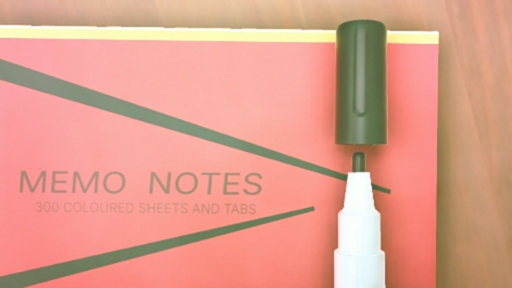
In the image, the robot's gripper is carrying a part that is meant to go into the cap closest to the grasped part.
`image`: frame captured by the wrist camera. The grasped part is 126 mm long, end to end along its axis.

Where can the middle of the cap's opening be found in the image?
(360, 144)
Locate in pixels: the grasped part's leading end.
(358, 151)
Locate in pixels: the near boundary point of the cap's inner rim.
(360, 144)
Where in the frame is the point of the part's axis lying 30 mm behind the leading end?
(359, 254)
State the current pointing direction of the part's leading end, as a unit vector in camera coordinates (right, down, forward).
[0.00, -1.00, 0.01]
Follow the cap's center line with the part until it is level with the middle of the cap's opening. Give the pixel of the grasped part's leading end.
(358, 144)
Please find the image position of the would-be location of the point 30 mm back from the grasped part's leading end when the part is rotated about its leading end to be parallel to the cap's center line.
(358, 254)
